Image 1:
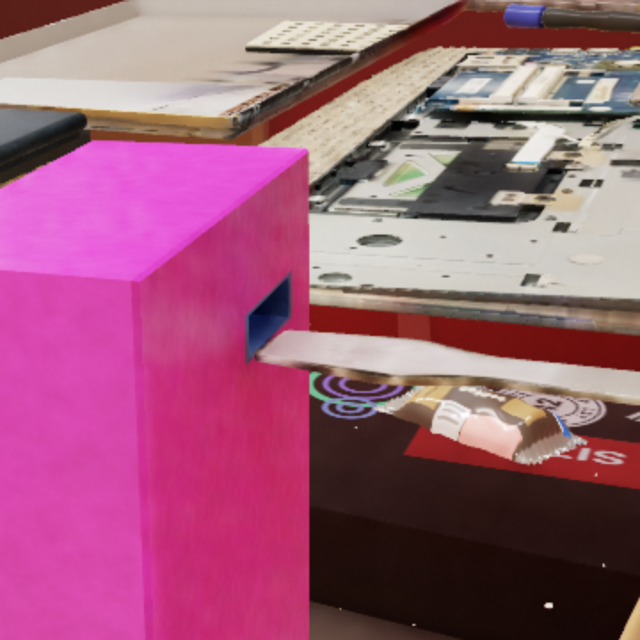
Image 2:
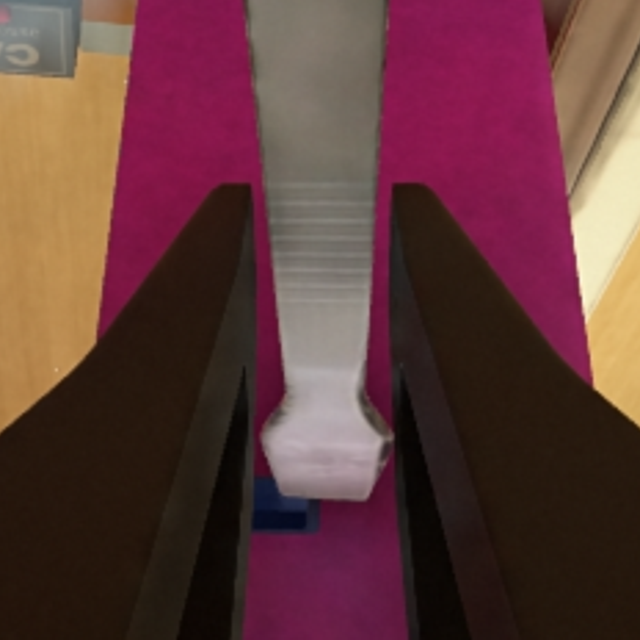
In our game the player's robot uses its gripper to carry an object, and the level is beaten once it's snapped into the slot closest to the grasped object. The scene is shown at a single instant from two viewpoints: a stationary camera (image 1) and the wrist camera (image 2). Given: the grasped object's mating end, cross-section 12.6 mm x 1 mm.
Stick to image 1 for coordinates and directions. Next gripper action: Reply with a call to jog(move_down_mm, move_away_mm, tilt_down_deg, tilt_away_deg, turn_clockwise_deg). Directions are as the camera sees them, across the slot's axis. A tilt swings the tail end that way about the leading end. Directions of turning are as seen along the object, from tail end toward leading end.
jog(-3.6, 10.1, -1, 0, -1)

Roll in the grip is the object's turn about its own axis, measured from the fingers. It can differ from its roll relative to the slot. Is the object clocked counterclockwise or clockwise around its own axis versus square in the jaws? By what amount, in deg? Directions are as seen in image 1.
1° clockwise
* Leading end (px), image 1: (263, 344)
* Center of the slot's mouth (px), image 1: (269, 316)
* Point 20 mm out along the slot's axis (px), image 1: (429, 330)
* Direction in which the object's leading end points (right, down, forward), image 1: [-0.89, -0.10, 0.45]
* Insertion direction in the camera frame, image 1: [-0.88, -0.08, 0.46]
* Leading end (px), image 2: (325, 497)
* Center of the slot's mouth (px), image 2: (233, 503)
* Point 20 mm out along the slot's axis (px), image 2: (221, 433)
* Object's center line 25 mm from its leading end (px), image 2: (323, 401)
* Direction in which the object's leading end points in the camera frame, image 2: [0.04, 0.67, 0.74]
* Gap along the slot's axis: 2.5 mm
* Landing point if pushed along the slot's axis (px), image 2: (325, 505)
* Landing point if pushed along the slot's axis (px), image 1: (243, 342)

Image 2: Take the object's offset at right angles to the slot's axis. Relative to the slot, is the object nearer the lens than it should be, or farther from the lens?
Nearer

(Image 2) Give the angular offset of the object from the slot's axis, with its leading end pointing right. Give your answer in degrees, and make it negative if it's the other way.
0

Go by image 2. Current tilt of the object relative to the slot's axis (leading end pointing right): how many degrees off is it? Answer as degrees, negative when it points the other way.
0
